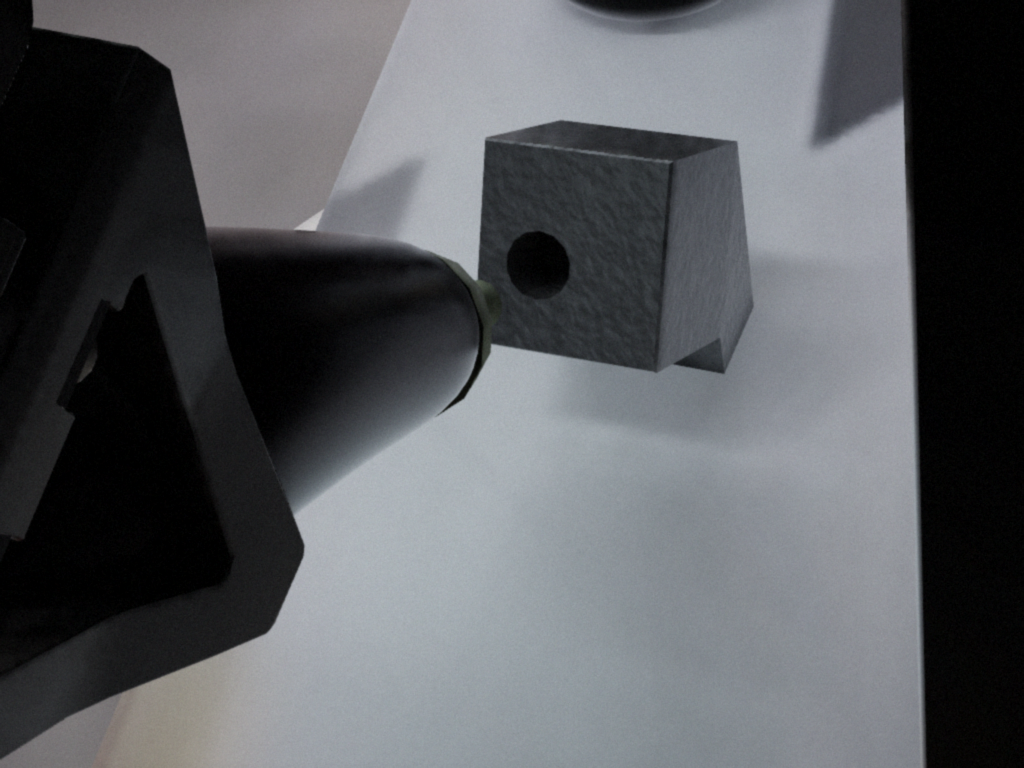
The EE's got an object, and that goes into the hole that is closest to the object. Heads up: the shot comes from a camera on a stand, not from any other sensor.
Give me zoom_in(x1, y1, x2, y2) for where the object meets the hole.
zoom_in(340, 190, 620, 470)
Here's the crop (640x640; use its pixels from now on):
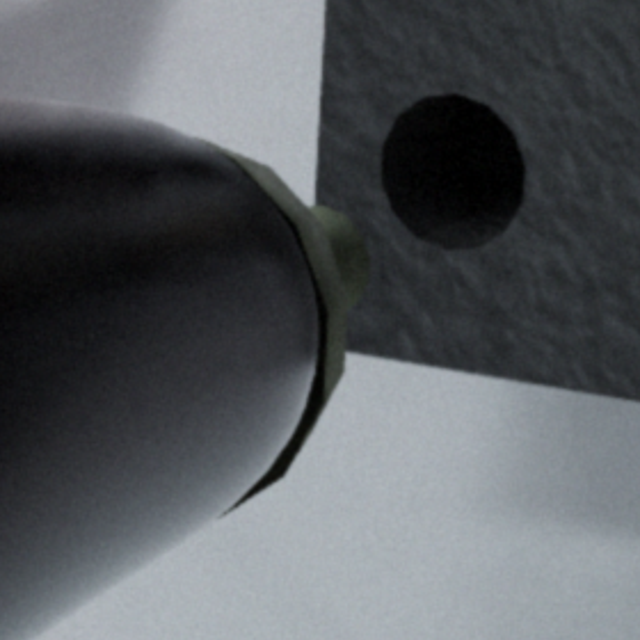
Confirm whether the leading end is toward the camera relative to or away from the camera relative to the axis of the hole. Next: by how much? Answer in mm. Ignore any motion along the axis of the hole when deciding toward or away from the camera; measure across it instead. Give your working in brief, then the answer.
Leading end at [319, 261], hole at [452, 172]
Gap along the axis ≈ 23.0 mm
Pushed straight in, it lands at [452, 208]
Its miss has a component of 13.4 px away from the camera
Scale that way ≈ 11.47 px/mm
Offset = 13.4 / 11.47 = 1.2 mm
Final answer: away, 1.2 mm
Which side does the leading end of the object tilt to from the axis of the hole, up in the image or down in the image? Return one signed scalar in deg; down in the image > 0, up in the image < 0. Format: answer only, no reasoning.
-1
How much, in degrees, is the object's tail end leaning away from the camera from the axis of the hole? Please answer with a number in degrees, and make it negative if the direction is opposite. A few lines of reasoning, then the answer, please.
If it were straight, the object would be seen about 29° from end-on
It's seen about 30° from end-on
Its tail end leans 30 - 29 = 1° away from the camera, so its leading end points toward the camera
Final answer: +1
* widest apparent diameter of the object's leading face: 113 px
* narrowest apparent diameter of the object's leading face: 97 px
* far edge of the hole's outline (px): [386, 198]
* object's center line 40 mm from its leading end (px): [40, 379]
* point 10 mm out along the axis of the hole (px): [396, 193]
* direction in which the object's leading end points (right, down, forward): [0.45, -0.23, 0.87]
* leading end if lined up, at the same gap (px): [320, 222]
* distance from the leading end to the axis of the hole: 2.9 mm
